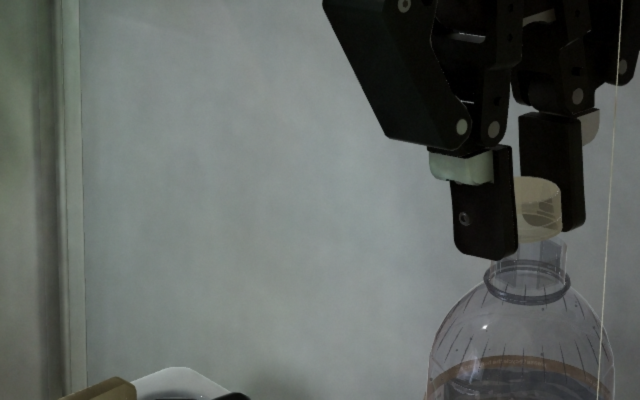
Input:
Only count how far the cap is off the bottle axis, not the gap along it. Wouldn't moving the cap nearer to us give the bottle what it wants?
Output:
Yes
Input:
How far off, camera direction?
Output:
2.2 mm too far from the camera.
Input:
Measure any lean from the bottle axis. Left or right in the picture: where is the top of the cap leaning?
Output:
Left
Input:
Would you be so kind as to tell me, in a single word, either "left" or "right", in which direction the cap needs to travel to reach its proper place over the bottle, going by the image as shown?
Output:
right
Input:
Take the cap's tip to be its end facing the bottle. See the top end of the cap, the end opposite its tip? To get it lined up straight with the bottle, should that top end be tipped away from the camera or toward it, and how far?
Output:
Toward the camera, 4.0 degrees.
